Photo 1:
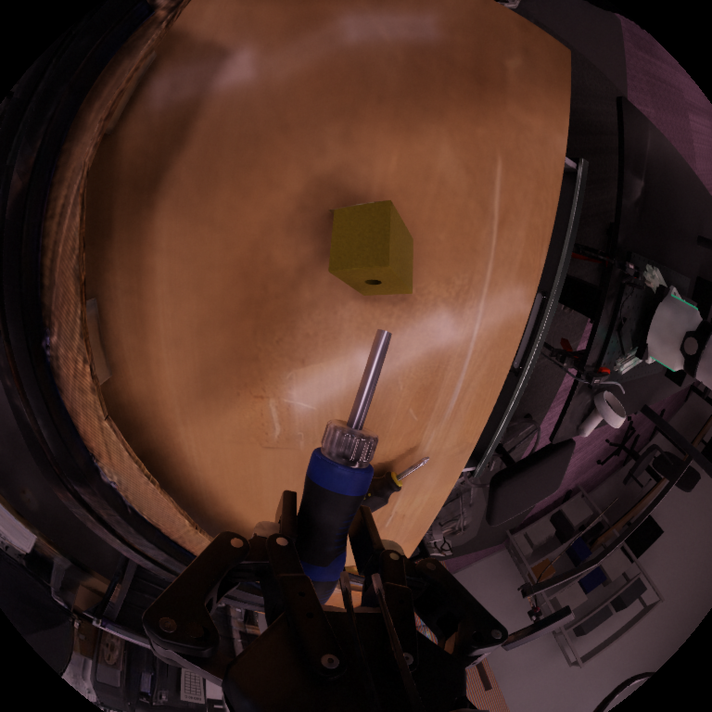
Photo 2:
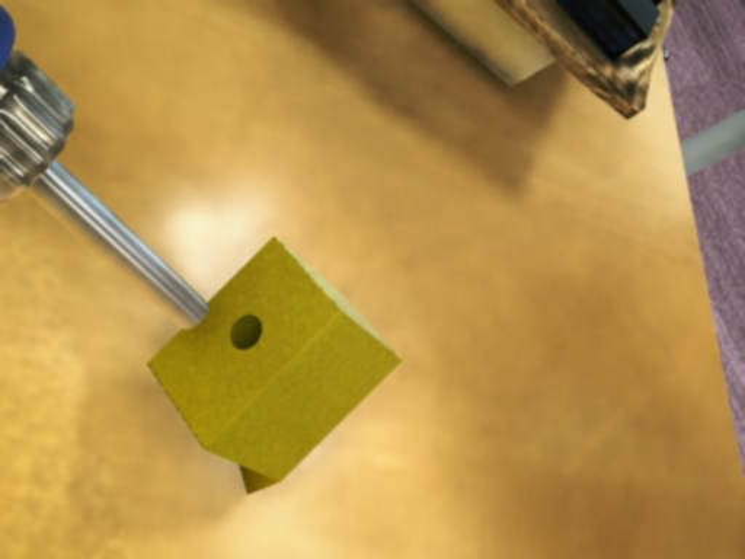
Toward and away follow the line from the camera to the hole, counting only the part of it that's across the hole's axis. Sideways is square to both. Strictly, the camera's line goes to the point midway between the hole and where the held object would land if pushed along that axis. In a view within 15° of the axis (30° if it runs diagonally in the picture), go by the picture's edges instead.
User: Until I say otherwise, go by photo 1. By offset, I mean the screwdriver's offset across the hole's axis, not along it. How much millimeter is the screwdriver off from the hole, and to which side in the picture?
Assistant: 7.3 mm to the right
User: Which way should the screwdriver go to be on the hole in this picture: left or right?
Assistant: left
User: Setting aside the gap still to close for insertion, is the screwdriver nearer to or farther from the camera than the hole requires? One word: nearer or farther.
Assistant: nearer
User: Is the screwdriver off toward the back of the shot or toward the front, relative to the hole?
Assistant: Toward the front
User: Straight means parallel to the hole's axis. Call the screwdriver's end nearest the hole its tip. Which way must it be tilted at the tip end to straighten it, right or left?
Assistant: left
